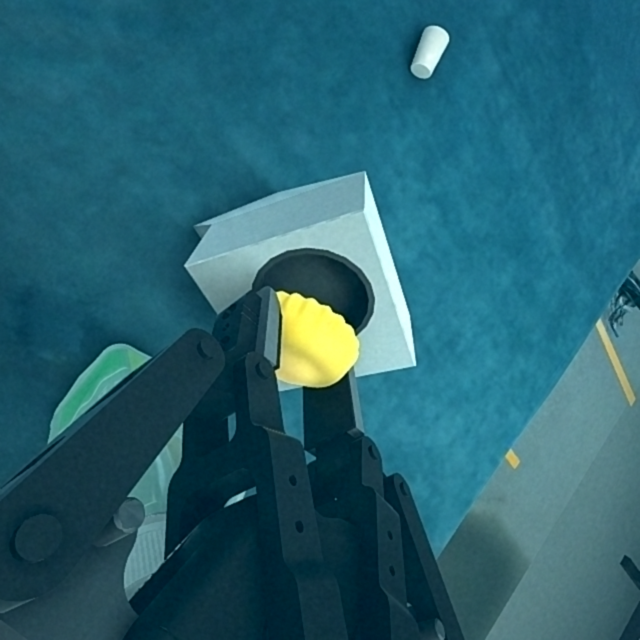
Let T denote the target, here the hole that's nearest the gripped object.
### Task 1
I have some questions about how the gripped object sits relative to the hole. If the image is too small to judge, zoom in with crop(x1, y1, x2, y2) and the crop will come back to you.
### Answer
crop(220, 180, 450, 410)
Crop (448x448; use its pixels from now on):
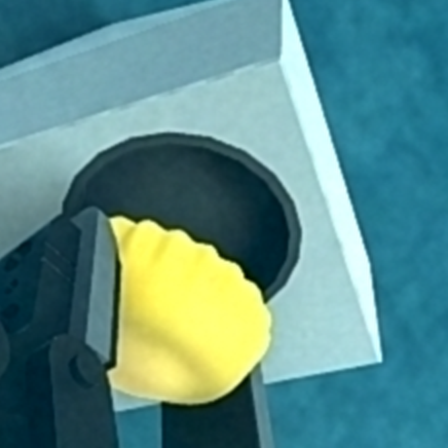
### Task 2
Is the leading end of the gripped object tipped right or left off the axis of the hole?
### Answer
right
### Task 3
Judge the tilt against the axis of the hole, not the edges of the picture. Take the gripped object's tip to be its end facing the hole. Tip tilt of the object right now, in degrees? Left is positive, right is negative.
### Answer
-13°
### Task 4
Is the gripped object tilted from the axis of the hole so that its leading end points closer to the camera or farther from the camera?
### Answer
closer
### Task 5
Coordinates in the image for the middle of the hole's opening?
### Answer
(180, 238)
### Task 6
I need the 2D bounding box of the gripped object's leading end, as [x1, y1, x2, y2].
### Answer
[67, 212, 270, 342]
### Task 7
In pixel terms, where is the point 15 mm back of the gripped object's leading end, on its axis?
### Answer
(138, 345)
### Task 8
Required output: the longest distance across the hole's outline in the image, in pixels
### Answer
218
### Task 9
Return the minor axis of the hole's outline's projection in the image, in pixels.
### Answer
171
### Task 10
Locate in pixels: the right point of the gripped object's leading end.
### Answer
(269, 323)
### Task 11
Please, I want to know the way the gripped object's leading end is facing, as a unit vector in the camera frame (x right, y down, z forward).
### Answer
[0.35, -0.80, 0.49]
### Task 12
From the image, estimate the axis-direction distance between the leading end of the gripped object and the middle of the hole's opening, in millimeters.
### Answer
15
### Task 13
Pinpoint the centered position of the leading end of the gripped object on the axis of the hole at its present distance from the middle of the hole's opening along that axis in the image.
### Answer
(172, 283)
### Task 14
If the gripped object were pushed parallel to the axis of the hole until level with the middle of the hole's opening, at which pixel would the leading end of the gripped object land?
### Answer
(175, 238)
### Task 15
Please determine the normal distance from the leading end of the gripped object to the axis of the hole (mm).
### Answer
1
